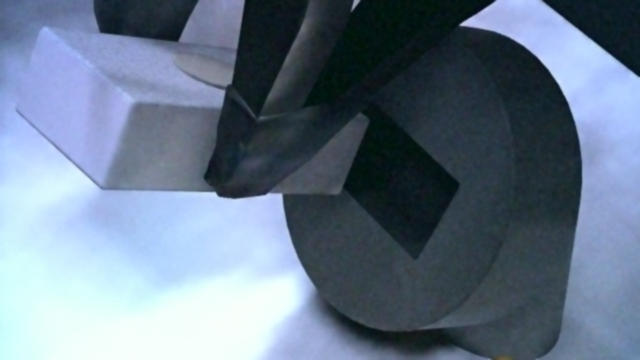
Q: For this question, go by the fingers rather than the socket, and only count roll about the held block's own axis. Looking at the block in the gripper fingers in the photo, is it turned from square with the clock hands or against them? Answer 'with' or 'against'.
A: against

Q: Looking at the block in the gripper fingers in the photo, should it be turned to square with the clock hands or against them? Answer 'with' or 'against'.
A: with

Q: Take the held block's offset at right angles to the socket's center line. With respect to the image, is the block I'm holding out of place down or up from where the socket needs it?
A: up

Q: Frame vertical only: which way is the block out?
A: Toward the top

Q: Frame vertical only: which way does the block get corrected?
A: Toward the bottom

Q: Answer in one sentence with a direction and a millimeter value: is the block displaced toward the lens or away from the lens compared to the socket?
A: It is displaced 19.9 mm away from the lens.

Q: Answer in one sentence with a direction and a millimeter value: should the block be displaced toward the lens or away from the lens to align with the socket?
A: It should be displaced 19.9 mm toward the lens.

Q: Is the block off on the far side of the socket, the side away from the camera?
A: Yes

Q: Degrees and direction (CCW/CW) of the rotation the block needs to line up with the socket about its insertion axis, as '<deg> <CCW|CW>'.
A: 7.4 CW
